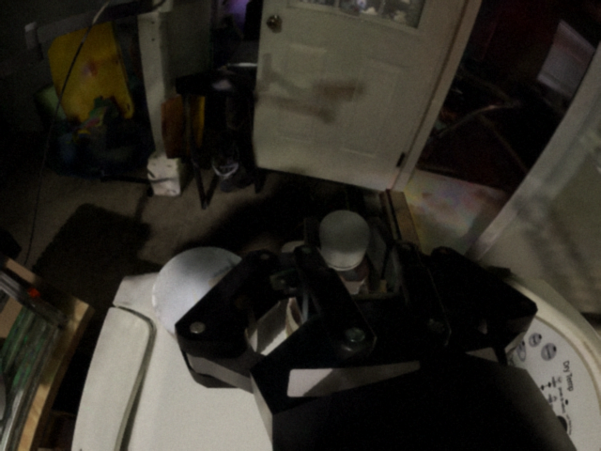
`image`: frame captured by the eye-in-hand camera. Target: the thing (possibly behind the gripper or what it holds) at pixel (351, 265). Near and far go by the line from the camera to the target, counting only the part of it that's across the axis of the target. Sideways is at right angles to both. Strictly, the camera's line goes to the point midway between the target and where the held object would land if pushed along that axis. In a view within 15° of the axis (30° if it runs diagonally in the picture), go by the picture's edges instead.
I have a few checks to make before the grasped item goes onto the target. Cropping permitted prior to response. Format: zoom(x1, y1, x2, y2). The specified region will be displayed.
zoom(290, 200, 410, 320)
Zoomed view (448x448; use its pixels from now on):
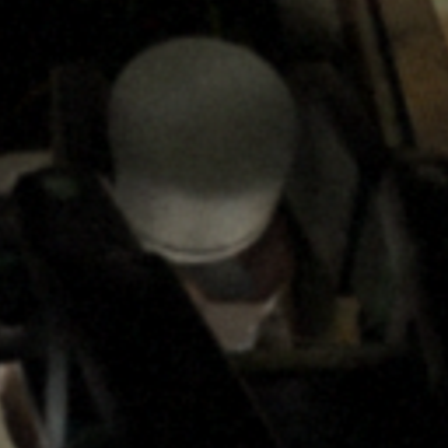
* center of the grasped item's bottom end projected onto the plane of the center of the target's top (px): (173, 211)
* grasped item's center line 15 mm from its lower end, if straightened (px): (210, 121)
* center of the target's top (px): (227, 242)

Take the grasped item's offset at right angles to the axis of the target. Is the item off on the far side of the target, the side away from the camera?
Yes

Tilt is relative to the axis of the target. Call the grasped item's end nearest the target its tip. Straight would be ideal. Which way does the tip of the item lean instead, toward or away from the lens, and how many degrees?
Away from the lens, 9°

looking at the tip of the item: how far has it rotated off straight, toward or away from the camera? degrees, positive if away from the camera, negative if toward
+9°
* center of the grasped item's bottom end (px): (187, 178)

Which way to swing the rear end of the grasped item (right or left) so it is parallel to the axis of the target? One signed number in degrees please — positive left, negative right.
-2
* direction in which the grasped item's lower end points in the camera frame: [-0.04, 0.54, 0.84]

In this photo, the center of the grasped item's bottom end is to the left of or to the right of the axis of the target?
left

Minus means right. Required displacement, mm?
-10.8 mm
